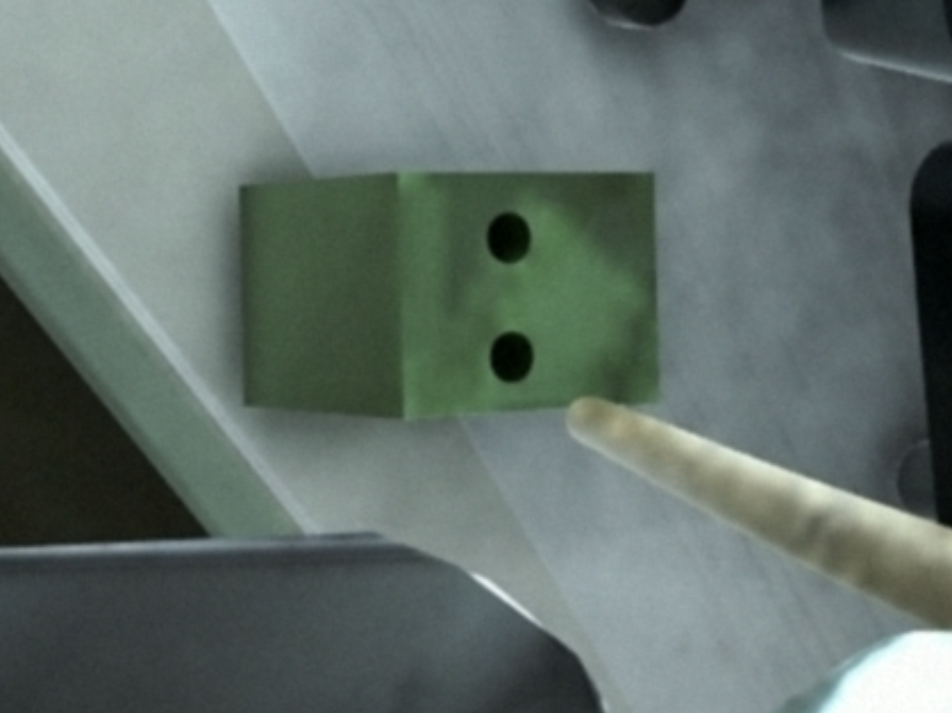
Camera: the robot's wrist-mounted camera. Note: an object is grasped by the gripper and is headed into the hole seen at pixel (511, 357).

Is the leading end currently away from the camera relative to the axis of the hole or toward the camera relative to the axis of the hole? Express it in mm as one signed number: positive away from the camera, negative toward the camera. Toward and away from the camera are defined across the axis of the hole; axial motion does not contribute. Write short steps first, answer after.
Leading end at (587, 419), hole at (511, 357)
Gap along the axis ≈ 13.5 mm
Pushed straight in, it lands at (529, 414)
Its miss has a component of 20.5 px away from the camera
Scale that way ≈ 6.61 px/mm
Offset = 20.5 / 6.61 = 3.1 mm
Answer: +3.1
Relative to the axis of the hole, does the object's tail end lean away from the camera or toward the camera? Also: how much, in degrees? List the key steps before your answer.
If it were straight, the object would be seen about 34° from end-on
It's seen about 8° from end-on
Its tail end leans 34 - 8 = 26° toward the camera, so its leading end points away from the camera
Answer: Toward, 26 degrees
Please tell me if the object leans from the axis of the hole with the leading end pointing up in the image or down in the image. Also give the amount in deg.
Up, 2 degrees
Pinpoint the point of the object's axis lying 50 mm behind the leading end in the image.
(648, 444)
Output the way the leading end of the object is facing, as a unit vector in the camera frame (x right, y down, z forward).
[-0.09, 0.01, 1.00]
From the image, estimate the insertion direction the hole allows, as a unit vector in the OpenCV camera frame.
[-0.53, 0.01, 0.85]
